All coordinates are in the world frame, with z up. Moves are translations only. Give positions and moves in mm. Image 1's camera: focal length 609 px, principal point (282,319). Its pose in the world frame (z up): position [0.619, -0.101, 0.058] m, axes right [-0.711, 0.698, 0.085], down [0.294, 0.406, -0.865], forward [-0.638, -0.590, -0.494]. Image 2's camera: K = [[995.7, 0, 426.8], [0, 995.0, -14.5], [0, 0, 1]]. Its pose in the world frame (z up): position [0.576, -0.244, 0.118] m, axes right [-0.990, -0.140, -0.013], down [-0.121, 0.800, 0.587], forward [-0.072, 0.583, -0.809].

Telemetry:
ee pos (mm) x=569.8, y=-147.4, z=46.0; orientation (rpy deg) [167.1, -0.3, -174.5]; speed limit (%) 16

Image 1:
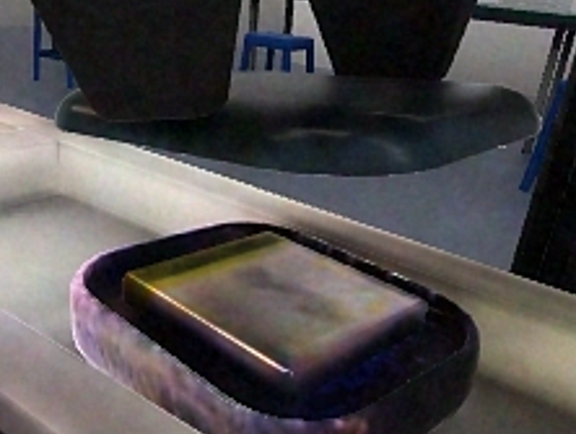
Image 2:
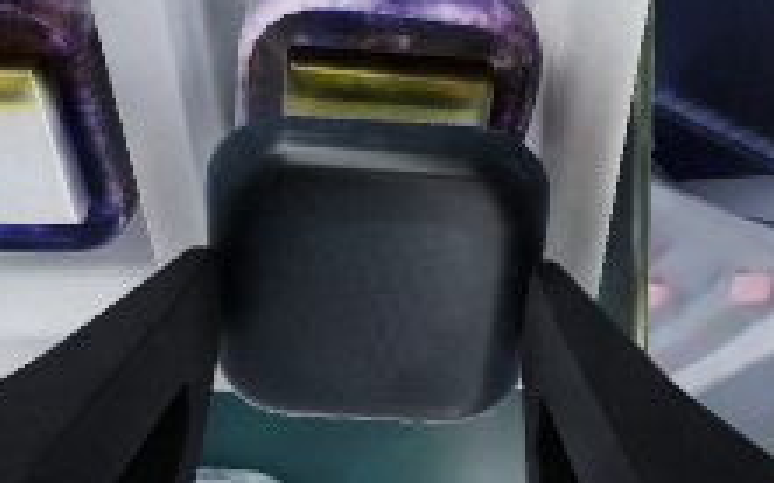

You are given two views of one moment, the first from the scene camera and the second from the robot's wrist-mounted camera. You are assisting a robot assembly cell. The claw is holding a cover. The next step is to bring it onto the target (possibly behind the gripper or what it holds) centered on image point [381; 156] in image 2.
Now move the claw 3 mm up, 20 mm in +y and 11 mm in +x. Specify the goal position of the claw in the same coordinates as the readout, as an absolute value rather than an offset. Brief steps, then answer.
Now at x=569.8, y=-147.4, z=46.0
Move by x=11.0, y=20.0, z=3.0
x: 569.8 + 11.0 = 580.8
y: -147.4 + 20.0 = -127.4
z: 46.0 + 3.0 = 49.0
So: x=580.8, y=-127.4, z=49.0
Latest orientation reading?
[167.1, -0.3, -174.5]
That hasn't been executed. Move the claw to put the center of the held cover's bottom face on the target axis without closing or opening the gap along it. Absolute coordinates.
x=569.9, y=-147.4, z=46.0
